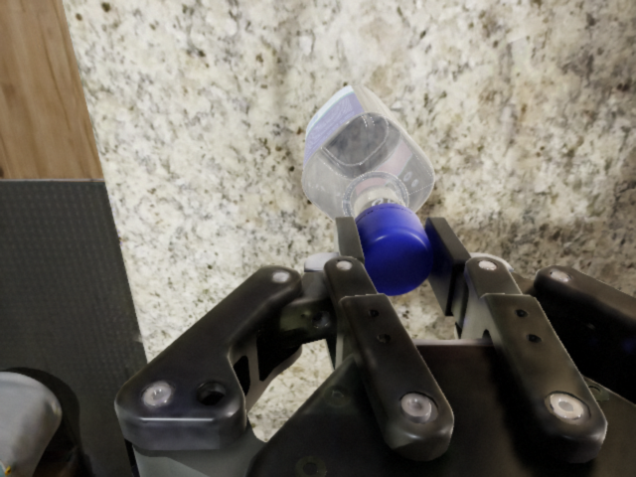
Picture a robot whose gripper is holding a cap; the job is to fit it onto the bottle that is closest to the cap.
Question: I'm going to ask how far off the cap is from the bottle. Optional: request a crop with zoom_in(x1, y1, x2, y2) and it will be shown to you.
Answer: zoom_in(310, 170, 440, 300)
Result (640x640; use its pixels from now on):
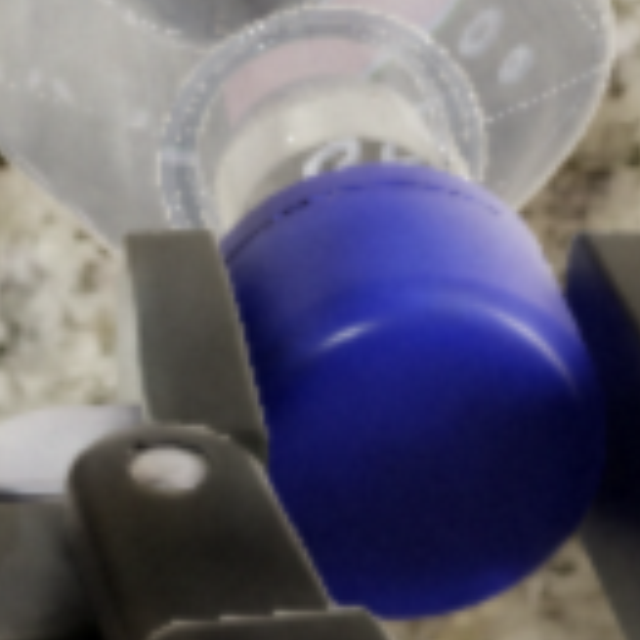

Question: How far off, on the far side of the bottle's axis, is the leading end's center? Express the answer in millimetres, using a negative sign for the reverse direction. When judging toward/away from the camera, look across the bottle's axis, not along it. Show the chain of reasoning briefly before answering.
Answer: Leading end at (369,329), bottle at (349,249)
Gap along the axis ≈ 18.9 mm
Pushed straight on, it lands at (339,235)
Its miss has a component of 17.0 px closer to the camera
Scale that way ≈ 9.93 px/mm
Offset = 17.0 / 9.93 = 1.7 mm
=> -1.7
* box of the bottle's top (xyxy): [210, 119, 489, 372]
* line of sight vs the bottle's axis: 26°
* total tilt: 3°
